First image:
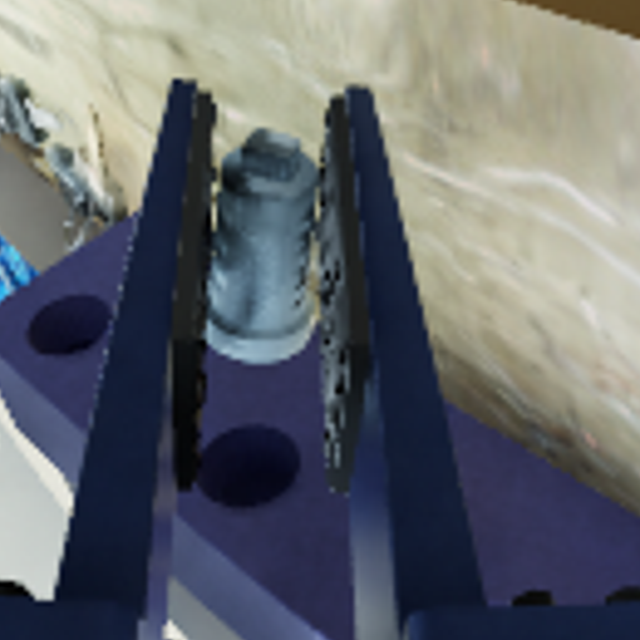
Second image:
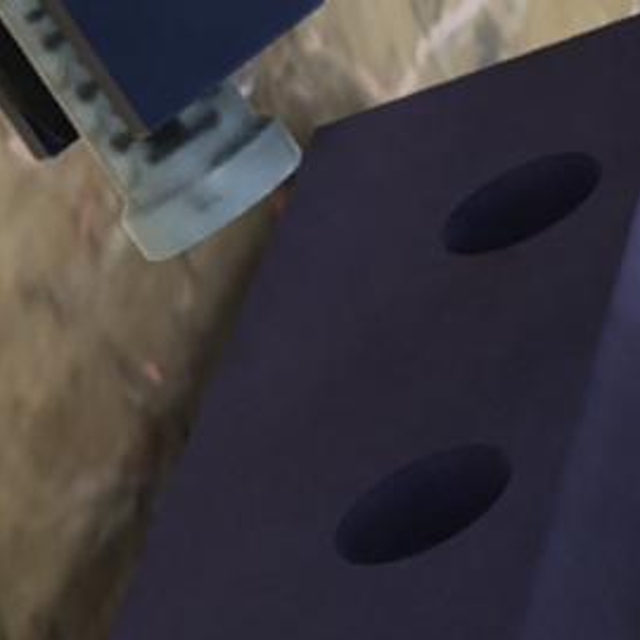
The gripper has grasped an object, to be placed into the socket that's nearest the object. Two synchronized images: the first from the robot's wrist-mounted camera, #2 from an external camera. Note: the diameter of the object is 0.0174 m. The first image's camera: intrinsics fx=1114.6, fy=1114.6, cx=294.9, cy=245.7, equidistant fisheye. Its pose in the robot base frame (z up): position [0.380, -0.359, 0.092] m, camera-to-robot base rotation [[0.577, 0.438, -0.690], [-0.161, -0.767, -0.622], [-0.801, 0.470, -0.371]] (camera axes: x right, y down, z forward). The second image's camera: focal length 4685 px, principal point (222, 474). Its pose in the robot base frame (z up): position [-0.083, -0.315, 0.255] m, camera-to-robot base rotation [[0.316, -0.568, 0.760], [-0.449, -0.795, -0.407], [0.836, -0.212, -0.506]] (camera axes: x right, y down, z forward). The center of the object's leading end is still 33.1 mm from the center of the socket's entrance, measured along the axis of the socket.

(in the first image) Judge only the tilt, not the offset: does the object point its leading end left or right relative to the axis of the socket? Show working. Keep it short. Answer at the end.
Leading end at (255, 324)
30 mm back along its center line: (270, 163)
If it were straight, that would be at (215, 166)
The difference has a component of 54.1 px right
At about 7.28 px/mm, that's 54.1 / 7.28 = 7.4 mm
Its rear end leans asin(7.4 / 30) = 14° that way, so its leading end points left
=> left
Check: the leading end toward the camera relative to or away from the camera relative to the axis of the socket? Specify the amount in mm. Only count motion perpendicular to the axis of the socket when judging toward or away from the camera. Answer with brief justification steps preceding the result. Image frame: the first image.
The first image: leading end at (255, 324), socket at (247, 465)
The second image: leading end at (226, 208), socket at (422, 503)
Let g be the gap along the axis, d the offset away from the first image's camera, and s the offset to the right in the first image
s ≈ 7.5 mm
In the first image it looks 20.4 mm out along the axis: 0.66 g + 0.75 d - 0.02 s = 20.4
In the second image it looks 32.9 mm out along the axis: 0.9 g - 0.25 d + 0.35 s = 32.9
Solving: g = 33.1 mm, d = -1.8 mm
=> toward, 1.8 mm
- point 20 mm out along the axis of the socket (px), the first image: (223, 387)
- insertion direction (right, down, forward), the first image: [0.16, 0.77, 0.62]
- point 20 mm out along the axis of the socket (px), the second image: (330, 333)
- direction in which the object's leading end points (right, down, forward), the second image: [0.56, 0.80, 0.18]
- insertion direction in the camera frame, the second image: [0.45, 0.80, 0.41]
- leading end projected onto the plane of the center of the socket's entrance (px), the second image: (380, 490)
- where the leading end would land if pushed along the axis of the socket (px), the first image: (290, 461)
